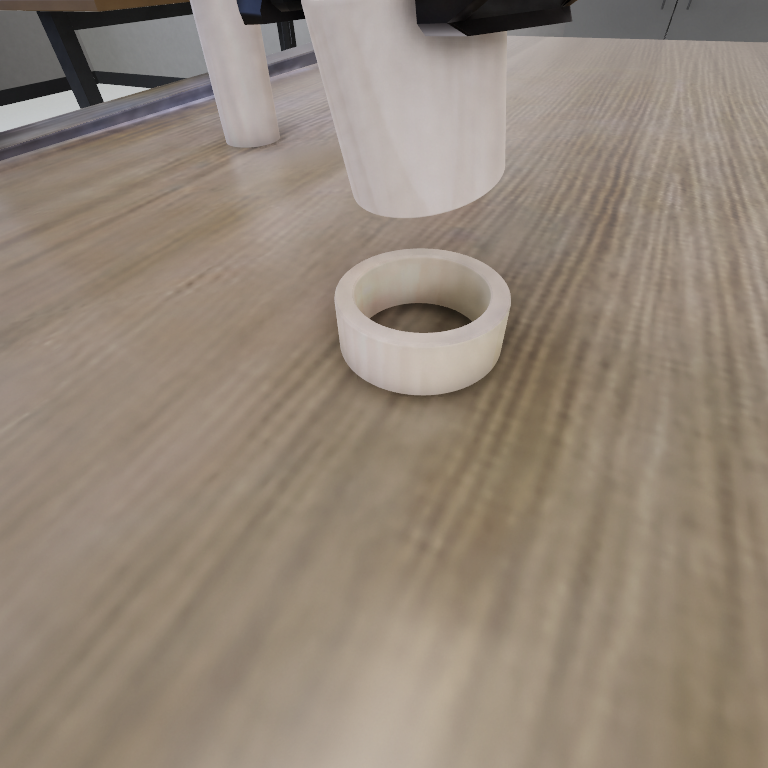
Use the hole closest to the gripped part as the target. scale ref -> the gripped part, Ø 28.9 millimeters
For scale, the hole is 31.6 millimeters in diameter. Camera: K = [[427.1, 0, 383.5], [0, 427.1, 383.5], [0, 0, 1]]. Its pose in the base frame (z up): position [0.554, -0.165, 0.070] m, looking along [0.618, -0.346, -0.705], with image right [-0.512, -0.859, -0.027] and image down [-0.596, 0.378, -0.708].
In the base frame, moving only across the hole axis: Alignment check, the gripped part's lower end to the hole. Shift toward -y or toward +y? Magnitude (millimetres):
0.3 mm -y
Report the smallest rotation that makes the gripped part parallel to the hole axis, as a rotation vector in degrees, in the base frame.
[12, 0, 0]
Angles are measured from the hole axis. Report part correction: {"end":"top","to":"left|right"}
{"end":"top","to":"right"}
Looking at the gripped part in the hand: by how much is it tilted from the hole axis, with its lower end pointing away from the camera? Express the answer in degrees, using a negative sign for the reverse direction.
7
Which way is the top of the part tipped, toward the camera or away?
toward
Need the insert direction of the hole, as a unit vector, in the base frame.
[0.00, 0.00, -1.00]
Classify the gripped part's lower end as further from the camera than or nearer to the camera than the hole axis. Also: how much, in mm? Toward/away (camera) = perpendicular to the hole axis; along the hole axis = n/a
0.6 mm nearer
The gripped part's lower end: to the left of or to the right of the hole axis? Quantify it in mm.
0.0 mm
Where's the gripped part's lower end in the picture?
(426, 176)
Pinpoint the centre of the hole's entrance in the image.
(421, 289)
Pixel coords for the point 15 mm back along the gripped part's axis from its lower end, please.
(415, 86)
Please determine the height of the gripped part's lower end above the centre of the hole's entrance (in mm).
25.3
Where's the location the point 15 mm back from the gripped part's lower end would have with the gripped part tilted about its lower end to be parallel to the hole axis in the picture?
(430, 81)
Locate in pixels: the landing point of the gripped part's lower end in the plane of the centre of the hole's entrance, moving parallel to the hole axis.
(421, 290)
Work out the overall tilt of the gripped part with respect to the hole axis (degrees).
12
